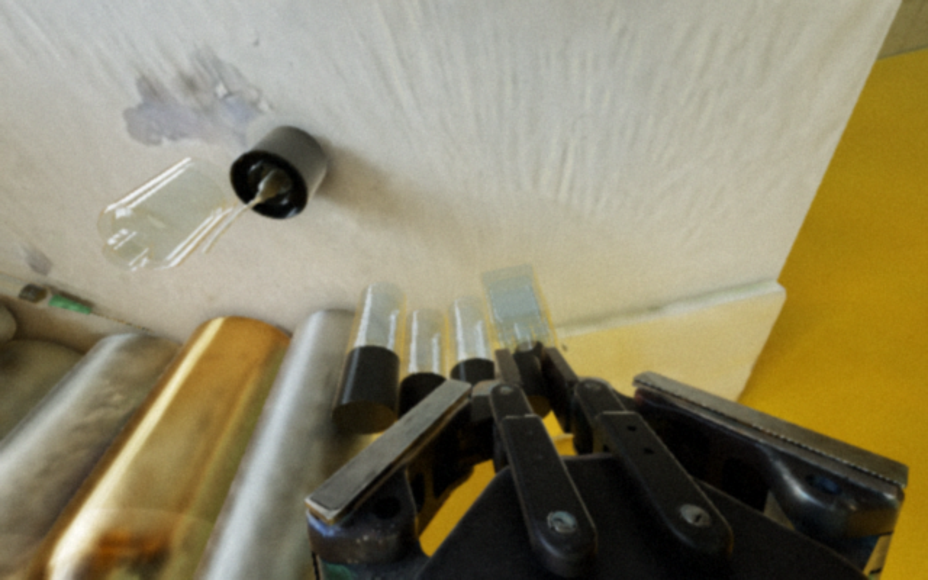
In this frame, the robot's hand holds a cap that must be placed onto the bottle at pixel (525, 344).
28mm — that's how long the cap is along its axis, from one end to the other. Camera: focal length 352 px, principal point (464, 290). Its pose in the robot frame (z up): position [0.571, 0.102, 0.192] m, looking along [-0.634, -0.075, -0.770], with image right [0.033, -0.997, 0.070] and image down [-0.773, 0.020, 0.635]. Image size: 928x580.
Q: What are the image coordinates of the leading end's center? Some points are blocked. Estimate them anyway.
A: (520, 365)
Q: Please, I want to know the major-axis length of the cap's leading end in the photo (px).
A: 38
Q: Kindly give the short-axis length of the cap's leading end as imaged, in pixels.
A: 27
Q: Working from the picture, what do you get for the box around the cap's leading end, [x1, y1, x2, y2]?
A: [501, 351, 538, 379]
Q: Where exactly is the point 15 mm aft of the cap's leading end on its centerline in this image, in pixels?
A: (525, 388)
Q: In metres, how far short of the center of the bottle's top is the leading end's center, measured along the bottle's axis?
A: 0.0180 m
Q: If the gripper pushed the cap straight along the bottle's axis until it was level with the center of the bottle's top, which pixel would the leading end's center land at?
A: (513, 339)
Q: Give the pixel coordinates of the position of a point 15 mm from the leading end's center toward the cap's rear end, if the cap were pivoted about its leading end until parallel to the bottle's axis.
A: (526, 390)
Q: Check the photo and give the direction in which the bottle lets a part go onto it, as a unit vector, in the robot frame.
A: [0.00, 0.00, -1.00]
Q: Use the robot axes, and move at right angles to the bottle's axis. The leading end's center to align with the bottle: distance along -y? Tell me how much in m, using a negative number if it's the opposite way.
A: 0.0070
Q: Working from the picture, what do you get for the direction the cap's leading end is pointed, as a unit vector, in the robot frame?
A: [-0.13, -0.03, -0.99]
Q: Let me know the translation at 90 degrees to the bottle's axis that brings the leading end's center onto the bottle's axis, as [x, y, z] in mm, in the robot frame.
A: [-4.1, -7.0, 0.0]
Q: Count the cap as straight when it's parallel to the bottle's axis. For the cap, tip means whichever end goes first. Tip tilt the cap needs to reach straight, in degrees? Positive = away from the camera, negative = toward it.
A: -7°
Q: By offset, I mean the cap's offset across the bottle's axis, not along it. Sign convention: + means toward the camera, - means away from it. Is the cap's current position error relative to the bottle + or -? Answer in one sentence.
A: The error is +.
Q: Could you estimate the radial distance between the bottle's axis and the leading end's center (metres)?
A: 0.0081
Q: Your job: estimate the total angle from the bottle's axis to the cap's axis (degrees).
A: 7
